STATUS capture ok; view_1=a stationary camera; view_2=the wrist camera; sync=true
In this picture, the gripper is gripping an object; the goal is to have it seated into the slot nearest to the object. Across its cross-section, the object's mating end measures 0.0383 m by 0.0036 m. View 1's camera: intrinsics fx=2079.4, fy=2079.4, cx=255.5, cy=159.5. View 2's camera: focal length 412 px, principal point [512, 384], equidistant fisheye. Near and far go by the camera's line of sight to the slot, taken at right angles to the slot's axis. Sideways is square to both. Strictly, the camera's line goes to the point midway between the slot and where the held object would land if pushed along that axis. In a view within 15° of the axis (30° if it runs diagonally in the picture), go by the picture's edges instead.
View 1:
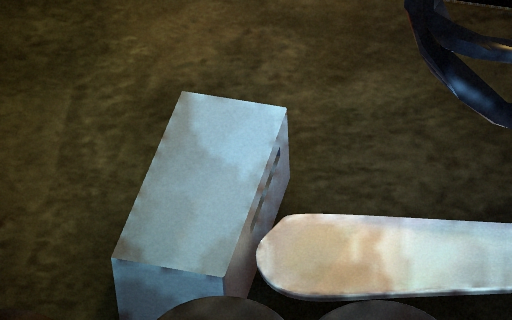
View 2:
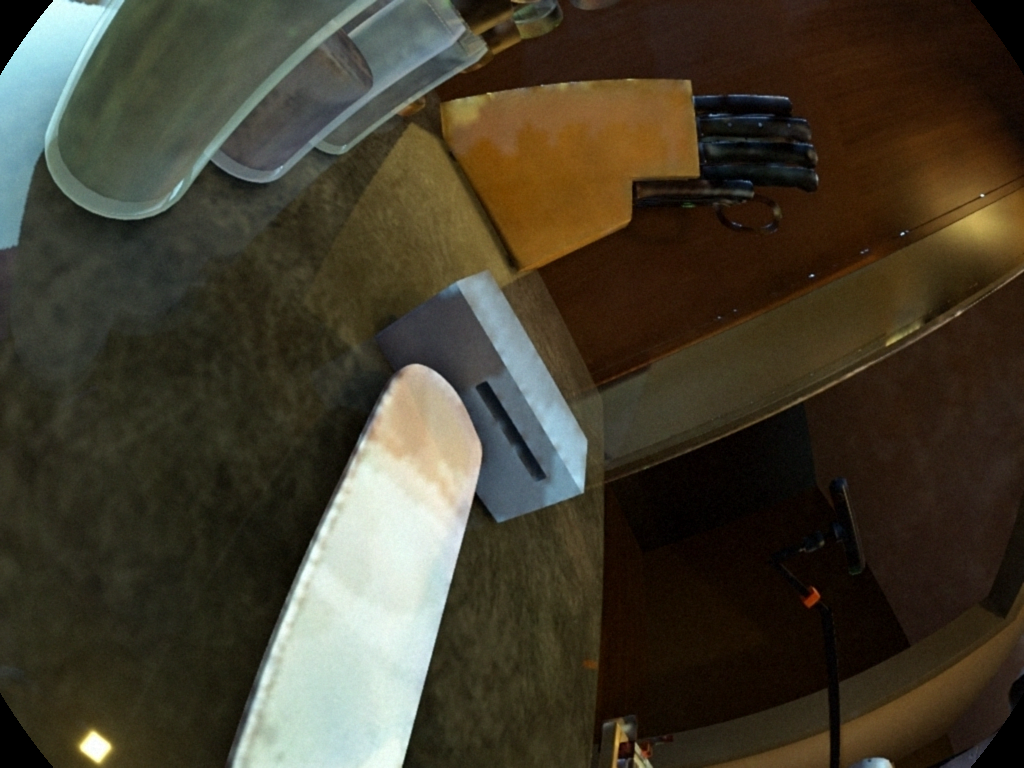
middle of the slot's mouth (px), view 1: [265, 190]
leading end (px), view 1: [256, 255]
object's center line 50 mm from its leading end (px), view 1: [402, 257]
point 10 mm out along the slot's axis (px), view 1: [293, 195]
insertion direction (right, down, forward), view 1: [-0.96, -0.16, 0.21]
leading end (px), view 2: [451, 393]
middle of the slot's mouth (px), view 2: [512, 434]
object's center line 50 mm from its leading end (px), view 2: [408, 501]
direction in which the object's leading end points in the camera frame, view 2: [0.07, -0.46, 0.89]
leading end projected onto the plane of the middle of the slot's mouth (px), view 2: [453, 390]
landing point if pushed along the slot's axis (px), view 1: [250, 254]
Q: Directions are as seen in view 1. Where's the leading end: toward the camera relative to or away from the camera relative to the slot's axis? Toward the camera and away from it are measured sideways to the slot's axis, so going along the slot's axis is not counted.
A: toward
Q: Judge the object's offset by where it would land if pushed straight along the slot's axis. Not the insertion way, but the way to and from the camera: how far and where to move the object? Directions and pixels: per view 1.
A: 7.3 mm farther from the camera
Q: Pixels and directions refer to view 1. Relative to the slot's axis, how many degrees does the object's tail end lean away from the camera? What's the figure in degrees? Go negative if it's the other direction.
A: 3
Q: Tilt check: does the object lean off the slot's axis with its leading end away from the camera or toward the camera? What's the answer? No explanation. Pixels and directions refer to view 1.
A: toward
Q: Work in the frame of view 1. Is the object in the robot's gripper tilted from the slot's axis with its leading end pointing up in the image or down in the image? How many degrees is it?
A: down, 9°
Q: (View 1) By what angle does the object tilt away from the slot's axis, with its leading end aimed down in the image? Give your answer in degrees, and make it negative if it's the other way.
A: 9
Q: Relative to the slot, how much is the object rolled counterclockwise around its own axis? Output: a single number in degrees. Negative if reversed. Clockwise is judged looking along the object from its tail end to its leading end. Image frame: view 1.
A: -1
